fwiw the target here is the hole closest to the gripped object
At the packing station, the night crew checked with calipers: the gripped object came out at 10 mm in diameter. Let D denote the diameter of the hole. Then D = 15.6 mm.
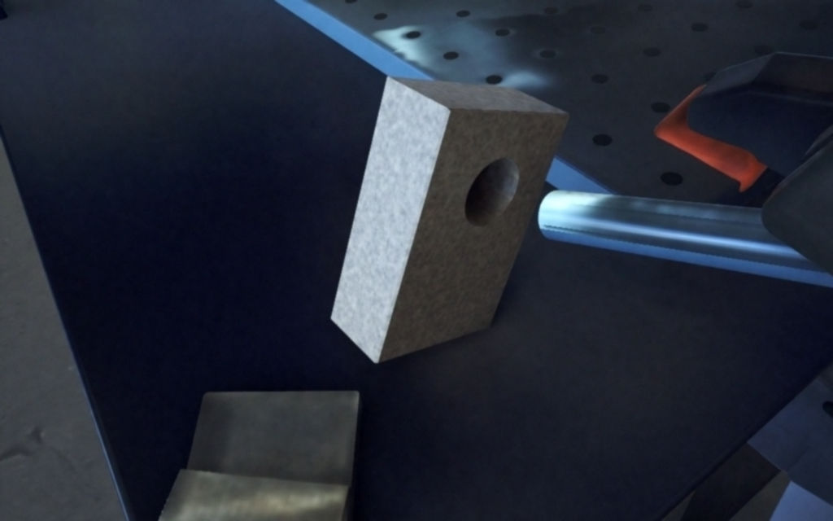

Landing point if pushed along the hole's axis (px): (510,189)
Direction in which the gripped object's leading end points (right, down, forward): [-0.62, -0.16, 0.77]
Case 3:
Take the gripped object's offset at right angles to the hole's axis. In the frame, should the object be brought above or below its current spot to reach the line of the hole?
Below
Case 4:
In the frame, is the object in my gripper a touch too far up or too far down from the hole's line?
up
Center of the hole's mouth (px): (492,192)
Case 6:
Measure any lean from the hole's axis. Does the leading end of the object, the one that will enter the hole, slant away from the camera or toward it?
away
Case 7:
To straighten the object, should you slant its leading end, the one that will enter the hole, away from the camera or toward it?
toward
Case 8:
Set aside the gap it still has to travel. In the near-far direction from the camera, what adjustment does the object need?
Move it nearer the camera.
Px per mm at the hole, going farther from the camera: 2.7
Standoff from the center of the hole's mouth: 12.0 mm
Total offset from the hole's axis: 5.7 mm
